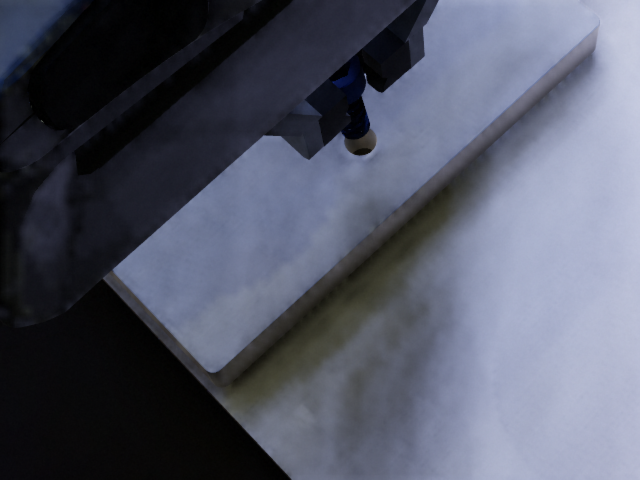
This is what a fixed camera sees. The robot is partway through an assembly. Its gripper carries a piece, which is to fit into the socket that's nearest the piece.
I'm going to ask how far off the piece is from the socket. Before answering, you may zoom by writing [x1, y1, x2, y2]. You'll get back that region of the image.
[250, 30, 430, 210]
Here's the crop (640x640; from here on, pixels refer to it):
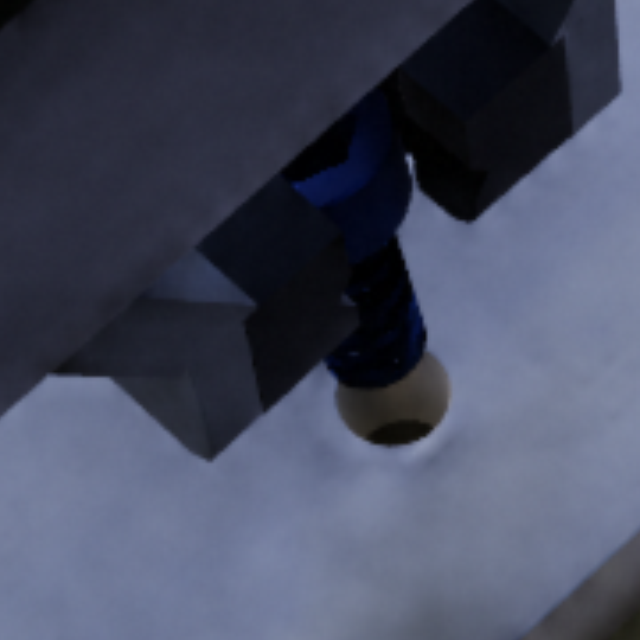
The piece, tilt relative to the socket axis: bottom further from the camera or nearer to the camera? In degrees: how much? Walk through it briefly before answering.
If it were straight, the piece would be seen about 28° from end-on
It's seen about 34° from end-on
Its back end leans 34 - 28 = 6° further from the camera, so its bottom points nearer to the camera
Answer: 6° nearer
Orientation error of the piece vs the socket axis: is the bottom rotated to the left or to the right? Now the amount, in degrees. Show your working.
Bottom at (375, 346)
20 mm back along its center line: (327, 199)
If it were straight, that would be at (353, 218)
The difference has a component of 22.6 px to the left
At about 13.99 px/mm, that's 22.6 / 13.99 = 1.6 mm
Its back end leans asin(1.6 / 20) = 5° that way, so its bottom points to the right
Answer: 5° right
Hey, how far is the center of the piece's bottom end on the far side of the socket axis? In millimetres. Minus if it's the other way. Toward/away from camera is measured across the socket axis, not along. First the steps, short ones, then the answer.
Bottom at (375, 346), socket at (393, 393)
Gap along the axis ≈ 15.3 mm
Pushed straight in, it lands at (391, 436)
Its miss has a component of 41.6 px nearer to the camera
Scale that way ≈ 11.41 px/mm
Offset = 41.6 / 11.41 = 3.6 mm
Answer: -3.6
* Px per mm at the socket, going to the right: 12.7
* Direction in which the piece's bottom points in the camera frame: [0.20, 0.46, 0.87]
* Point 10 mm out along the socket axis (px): (383, 335)
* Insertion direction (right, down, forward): [0.10, 0.38, 0.92]
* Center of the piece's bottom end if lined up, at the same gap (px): (377, 303)
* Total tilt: 7°
